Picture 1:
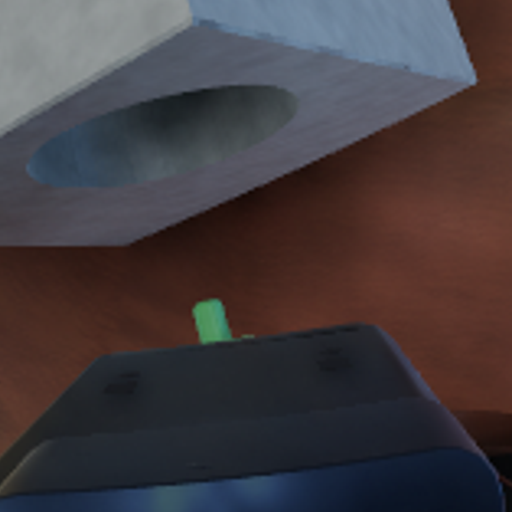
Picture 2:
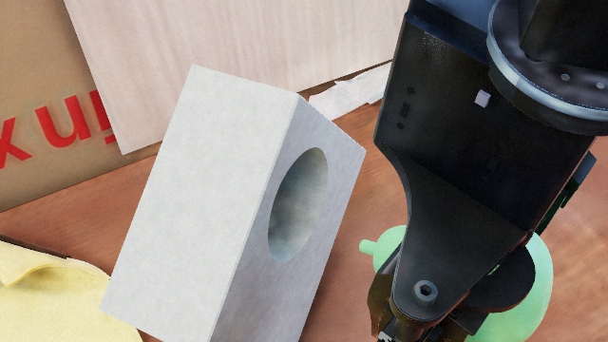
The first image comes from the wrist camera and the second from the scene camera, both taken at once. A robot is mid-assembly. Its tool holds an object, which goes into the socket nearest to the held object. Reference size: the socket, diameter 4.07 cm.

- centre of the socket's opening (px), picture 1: (164, 141)
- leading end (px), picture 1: (206, 302)
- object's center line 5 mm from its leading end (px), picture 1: (214, 334)
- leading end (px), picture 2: (360, 245)
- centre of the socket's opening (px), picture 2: (299, 205)
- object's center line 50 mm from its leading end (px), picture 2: (511, 288)
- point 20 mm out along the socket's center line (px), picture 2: (353, 224)
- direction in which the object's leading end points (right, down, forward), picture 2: [-0.85, -0.21, 0.48]
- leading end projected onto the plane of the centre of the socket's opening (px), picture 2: (301, 223)
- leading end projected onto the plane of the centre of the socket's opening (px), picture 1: (166, 157)

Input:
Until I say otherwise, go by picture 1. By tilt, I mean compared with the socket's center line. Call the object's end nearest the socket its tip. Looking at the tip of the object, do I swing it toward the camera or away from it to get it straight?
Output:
Toward

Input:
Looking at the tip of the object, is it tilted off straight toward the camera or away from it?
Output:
Away

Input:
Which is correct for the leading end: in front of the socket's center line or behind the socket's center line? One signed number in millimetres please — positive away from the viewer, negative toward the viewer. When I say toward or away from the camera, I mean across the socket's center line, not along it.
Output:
+8.6

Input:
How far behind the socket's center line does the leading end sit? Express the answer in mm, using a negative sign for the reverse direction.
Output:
+8.6

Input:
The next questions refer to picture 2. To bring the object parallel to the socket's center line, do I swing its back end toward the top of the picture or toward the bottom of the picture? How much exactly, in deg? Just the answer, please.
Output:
down, 4 deg

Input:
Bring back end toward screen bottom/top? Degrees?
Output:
Toward screen bottom, 4°
